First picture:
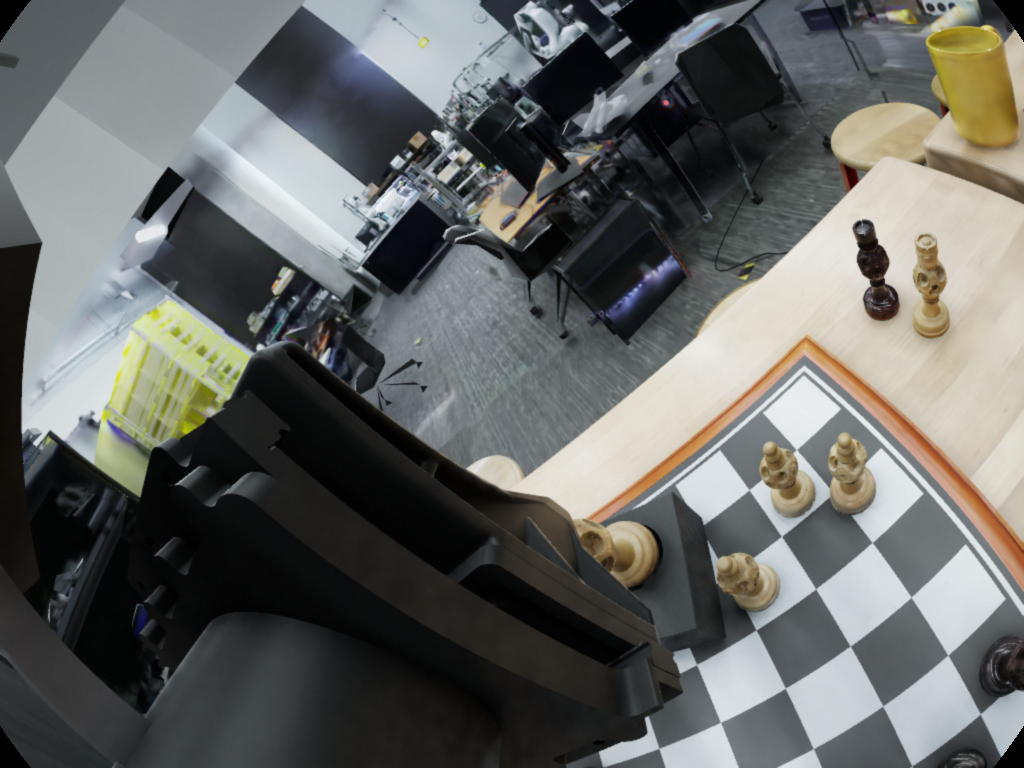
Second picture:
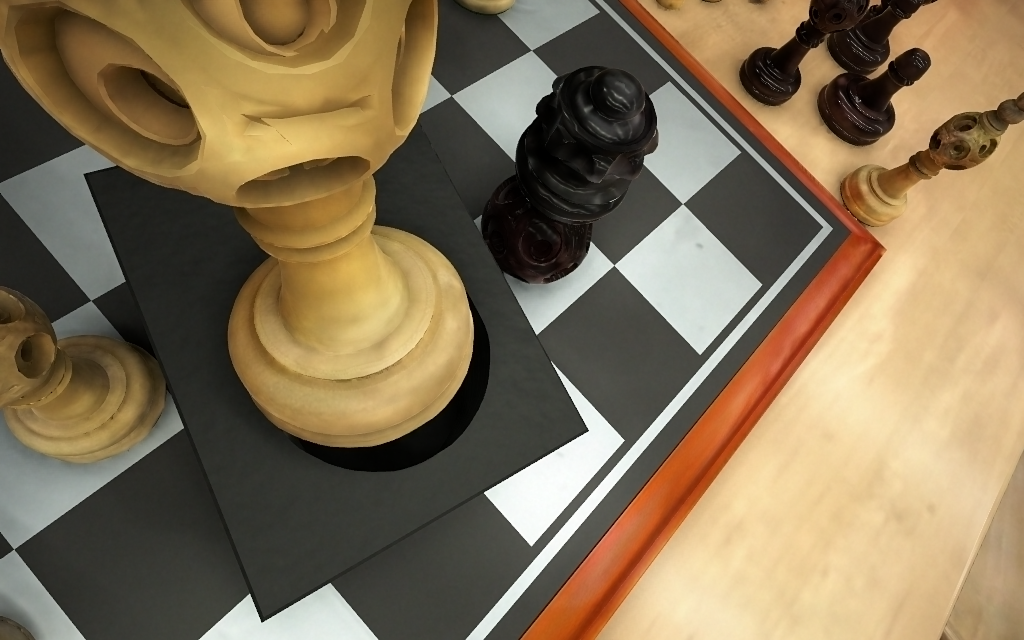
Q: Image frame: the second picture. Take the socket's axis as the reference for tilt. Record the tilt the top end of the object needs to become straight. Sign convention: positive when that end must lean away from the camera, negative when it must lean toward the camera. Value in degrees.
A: -14.0°

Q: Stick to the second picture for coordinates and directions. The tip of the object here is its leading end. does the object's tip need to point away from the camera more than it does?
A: yes

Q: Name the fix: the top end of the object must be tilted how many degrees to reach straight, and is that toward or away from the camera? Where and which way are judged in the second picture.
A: 14.0 degrees toward the camera

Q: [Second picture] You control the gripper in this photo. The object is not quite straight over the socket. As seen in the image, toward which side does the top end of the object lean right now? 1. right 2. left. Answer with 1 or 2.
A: 2

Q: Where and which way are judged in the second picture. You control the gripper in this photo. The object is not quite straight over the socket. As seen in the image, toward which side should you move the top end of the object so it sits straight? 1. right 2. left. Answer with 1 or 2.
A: 1

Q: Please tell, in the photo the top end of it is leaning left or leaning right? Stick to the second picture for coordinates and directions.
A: left

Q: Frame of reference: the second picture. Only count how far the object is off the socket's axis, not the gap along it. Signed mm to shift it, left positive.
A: -2.9 mm

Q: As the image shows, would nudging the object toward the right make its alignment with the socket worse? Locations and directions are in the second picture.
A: No

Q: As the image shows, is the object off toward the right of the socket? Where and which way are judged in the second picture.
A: No
